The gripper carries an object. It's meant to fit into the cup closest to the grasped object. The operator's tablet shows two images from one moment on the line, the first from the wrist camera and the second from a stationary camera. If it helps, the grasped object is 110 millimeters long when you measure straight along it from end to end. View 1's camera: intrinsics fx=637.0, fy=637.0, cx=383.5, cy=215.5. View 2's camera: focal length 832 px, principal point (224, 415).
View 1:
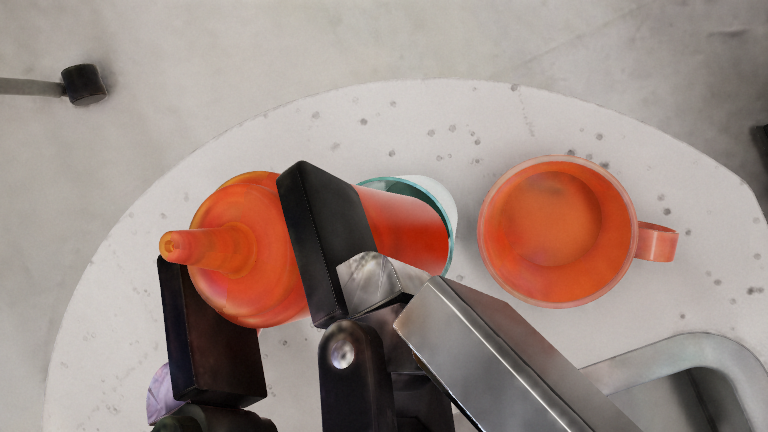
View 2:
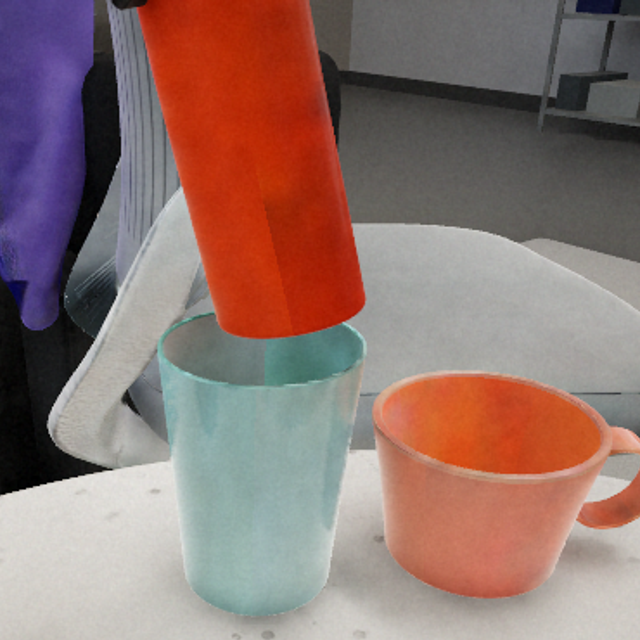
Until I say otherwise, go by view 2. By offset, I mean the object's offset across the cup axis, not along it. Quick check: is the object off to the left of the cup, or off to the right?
It's off to the right.
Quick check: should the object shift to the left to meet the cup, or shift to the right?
It should shift to the left.
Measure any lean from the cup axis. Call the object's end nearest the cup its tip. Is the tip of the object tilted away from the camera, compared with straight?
No
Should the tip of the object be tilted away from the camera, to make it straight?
Yes
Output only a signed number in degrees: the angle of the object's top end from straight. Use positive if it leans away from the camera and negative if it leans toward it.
4
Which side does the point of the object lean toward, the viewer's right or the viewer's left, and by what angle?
The viewer's right, 10°
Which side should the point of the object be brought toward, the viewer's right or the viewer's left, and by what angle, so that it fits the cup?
The viewer's left, 10°
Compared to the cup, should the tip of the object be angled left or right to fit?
Left.
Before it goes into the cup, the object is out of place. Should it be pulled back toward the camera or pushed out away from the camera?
Pulled back
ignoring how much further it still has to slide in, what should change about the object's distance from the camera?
make it closer
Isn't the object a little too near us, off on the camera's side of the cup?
No
